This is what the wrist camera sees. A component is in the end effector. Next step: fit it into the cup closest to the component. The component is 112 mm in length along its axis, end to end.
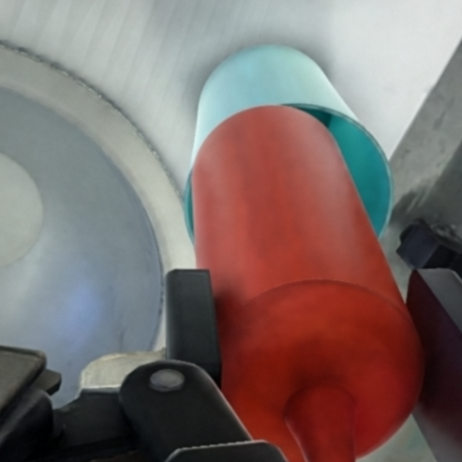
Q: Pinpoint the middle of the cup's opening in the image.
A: (287, 204)
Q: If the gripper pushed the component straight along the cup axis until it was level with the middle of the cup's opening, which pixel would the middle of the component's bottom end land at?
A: (265, 172)
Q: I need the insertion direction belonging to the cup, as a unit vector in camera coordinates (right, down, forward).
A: [0.06, -0.52, 0.85]
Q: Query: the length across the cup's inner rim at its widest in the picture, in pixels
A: 203 px
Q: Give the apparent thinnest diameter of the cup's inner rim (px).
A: 180 px
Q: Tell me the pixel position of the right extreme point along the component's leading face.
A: (340, 155)
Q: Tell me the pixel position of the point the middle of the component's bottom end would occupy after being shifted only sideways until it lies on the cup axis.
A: (288, 207)
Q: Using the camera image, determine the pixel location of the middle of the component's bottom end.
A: (266, 174)
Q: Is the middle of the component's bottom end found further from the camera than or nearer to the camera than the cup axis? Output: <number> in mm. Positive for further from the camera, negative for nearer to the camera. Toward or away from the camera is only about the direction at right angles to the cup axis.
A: -9.4
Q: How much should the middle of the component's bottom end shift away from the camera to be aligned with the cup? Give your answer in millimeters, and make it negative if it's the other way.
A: 9.4
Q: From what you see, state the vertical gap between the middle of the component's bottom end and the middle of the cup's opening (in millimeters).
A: 1.7 mm
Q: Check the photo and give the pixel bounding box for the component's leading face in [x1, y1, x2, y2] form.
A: [191, 102, 341, 241]
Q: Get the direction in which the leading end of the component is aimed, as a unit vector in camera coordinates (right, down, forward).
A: [0.06, -0.52, 0.85]
